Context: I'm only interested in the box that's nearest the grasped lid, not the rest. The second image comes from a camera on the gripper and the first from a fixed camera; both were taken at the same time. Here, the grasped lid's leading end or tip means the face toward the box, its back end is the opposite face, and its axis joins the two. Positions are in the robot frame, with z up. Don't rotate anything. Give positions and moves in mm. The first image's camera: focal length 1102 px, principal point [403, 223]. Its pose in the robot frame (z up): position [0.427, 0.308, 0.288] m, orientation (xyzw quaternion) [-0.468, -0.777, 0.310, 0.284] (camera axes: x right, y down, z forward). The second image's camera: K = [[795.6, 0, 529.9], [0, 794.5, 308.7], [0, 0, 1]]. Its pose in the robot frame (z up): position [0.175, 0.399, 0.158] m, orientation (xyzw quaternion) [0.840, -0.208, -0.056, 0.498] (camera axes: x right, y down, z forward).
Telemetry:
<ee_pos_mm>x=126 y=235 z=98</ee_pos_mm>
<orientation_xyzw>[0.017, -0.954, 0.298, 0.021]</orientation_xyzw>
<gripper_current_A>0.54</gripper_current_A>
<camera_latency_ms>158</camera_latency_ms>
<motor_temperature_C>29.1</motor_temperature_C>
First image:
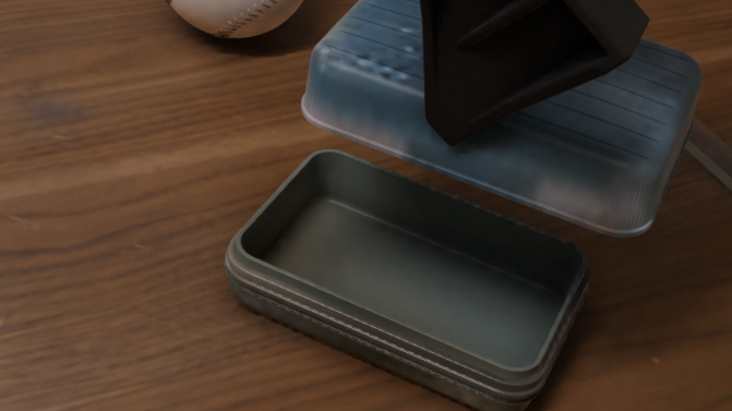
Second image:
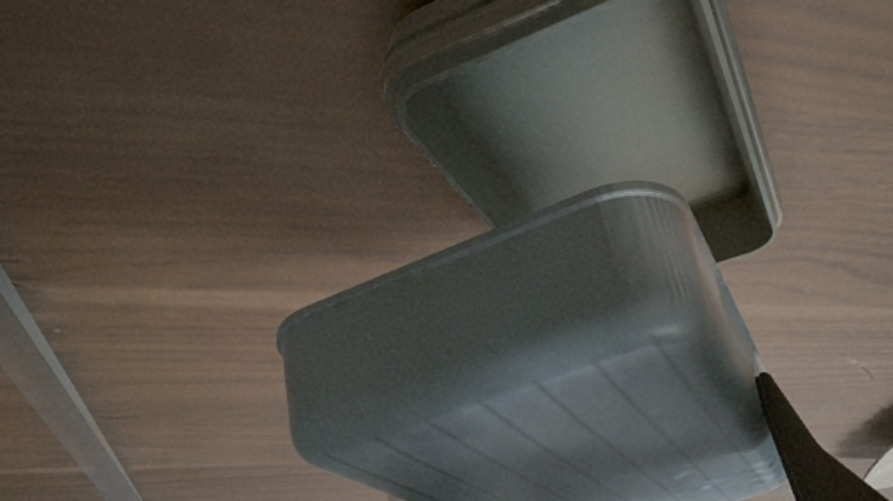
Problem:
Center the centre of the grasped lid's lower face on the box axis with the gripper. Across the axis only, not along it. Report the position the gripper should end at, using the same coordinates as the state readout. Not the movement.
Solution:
x=141 y=221 z=98

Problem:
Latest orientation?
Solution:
[0.017, -0.954, 0.298, 0.021]
